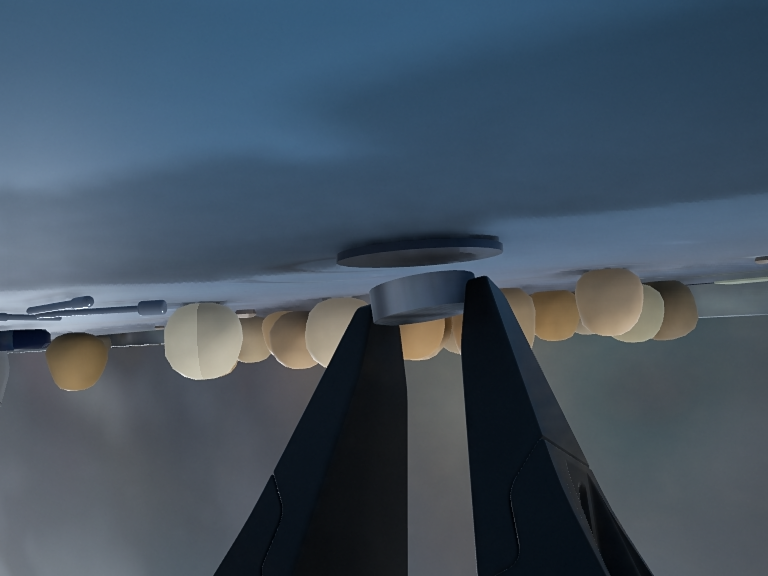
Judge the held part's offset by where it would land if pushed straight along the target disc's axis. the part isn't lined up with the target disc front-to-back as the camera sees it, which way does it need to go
forward, toward the camera

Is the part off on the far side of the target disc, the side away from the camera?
Yes

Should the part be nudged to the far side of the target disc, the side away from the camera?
No

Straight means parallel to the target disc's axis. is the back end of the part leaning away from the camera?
no

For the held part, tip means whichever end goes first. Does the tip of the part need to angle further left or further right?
Further right

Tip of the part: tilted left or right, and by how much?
Left by 5.7°

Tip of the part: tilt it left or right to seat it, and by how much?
Right by 5.7°
